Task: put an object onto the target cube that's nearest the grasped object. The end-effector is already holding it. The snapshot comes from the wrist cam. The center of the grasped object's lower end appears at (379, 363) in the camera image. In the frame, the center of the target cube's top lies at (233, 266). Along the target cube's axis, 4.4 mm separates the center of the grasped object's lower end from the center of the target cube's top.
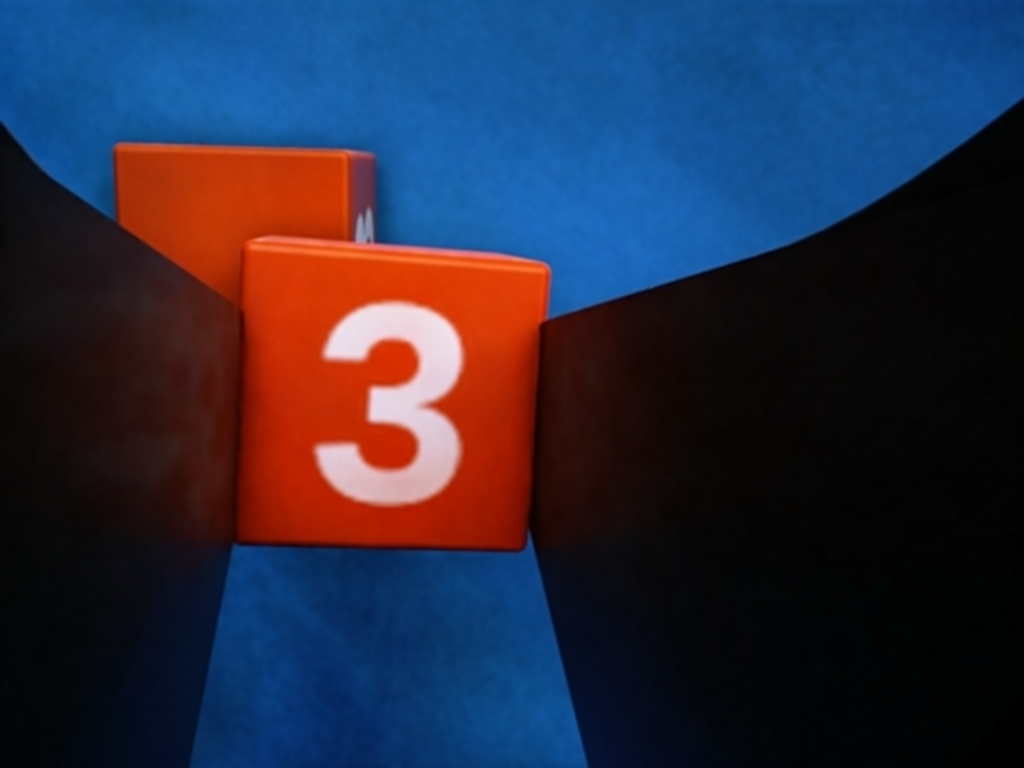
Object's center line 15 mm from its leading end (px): (384, 381)
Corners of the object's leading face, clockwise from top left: (263, 234), (504, 253), (486, 482), (252, 473)
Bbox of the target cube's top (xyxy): [108, 141, 351, 383]
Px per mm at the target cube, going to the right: 7.9
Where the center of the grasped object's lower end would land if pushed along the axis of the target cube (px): (383, 356)
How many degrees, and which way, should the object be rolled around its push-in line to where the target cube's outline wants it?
3.3° counterclockwise.
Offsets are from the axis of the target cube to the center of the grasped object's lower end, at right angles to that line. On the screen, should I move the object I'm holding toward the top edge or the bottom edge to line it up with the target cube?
top
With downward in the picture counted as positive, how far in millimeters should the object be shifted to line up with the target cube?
-11.8 mm
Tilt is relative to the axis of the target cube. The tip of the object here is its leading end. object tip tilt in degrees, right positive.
-8.9
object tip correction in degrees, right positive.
8.9
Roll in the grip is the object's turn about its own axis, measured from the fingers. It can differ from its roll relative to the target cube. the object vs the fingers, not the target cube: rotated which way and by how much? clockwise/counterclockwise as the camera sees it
clockwise, 1.6°
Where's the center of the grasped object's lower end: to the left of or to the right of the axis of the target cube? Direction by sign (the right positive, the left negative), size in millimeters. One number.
18.8
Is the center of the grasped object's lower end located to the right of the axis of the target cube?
Yes
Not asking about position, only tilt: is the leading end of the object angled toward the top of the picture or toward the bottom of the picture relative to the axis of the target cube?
Down
